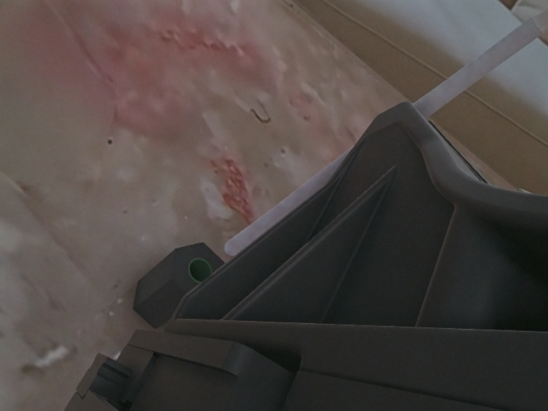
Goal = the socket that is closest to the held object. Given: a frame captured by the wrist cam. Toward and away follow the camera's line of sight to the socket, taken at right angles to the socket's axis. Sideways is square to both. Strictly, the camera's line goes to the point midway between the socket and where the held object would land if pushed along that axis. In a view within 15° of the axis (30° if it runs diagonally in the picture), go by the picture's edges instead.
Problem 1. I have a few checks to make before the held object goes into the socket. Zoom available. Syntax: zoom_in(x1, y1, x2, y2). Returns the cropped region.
zoom_in(160, 180, 320, 340)
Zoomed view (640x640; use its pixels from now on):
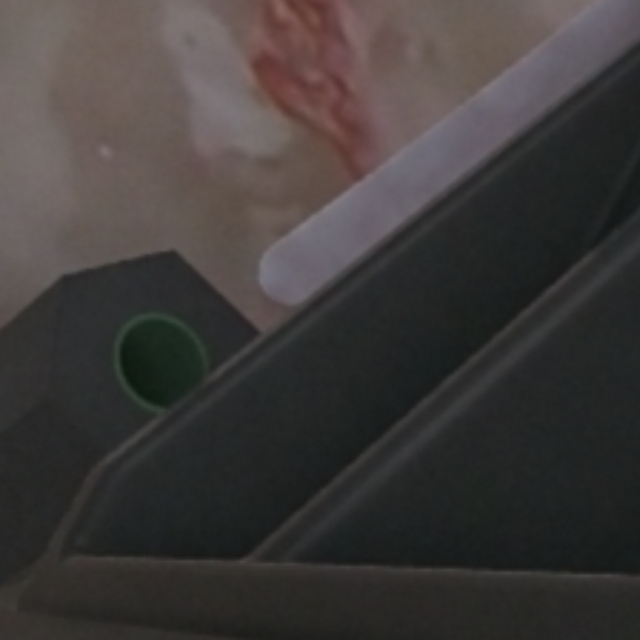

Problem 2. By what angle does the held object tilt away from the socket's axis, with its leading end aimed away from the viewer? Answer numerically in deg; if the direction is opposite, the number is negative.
-1

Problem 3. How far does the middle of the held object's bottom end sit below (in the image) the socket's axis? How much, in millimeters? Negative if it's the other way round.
0.4

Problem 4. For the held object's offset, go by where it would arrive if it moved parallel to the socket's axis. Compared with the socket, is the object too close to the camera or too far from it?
Too close

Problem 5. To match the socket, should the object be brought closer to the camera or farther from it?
Farther

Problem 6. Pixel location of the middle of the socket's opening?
[162, 363]

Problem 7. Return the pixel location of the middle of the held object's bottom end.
[274, 284]

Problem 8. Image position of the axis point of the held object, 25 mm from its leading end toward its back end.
[421, 177]

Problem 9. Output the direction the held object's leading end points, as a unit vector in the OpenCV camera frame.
[-0.59, 0.44, 0.68]

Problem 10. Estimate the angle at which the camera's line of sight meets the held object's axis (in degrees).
40

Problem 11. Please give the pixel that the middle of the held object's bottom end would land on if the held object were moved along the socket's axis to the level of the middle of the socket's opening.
[131, 389]
